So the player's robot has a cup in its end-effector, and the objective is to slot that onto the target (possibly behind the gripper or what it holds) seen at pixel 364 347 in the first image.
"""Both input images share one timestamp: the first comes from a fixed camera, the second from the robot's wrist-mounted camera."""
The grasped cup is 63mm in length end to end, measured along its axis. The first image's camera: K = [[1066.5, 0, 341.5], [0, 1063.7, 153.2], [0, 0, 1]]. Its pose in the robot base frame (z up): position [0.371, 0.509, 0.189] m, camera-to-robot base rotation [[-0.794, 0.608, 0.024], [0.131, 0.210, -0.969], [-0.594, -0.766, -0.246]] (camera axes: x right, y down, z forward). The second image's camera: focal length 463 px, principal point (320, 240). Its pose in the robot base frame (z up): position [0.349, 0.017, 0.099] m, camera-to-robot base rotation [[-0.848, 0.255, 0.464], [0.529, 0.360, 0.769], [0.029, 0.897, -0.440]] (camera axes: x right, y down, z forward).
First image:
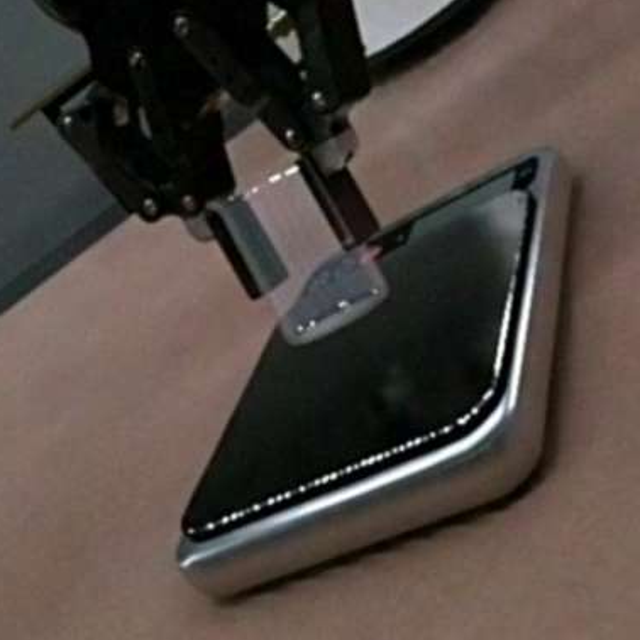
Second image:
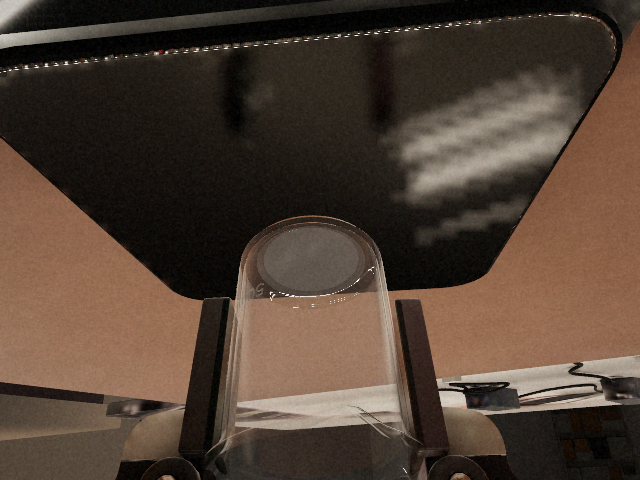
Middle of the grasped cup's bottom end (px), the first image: (340, 320)
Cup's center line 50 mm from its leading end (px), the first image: (280, 204)
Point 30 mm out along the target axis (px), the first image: (316, 289)
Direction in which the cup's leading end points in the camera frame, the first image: [0.46, 0.89, -0.02]
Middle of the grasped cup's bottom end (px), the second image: (311, 260)
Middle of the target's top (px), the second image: (313, 222)
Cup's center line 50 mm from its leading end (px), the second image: (315, 417)
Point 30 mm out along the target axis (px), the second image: (315, 310)
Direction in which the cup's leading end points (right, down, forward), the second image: [-0.03, -0.71, 0.70]
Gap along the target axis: 14.0 mm
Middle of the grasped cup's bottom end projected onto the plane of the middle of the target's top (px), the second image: (310, 221)
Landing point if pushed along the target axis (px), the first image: (362, 347)
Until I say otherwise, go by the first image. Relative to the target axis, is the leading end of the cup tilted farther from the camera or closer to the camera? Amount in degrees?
Closer, 14°
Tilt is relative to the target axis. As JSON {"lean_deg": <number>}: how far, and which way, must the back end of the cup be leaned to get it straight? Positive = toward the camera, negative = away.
{"lean_deg": 14}
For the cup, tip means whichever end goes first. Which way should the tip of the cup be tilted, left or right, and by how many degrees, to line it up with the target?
Right, 12 degrees
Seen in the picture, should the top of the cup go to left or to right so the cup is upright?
left
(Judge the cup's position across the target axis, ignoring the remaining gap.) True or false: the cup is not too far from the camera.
False
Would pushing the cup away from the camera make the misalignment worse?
Yes
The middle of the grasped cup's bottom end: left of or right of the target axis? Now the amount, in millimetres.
Left, 0.5 mm
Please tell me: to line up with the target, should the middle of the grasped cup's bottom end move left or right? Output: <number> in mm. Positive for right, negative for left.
0.5
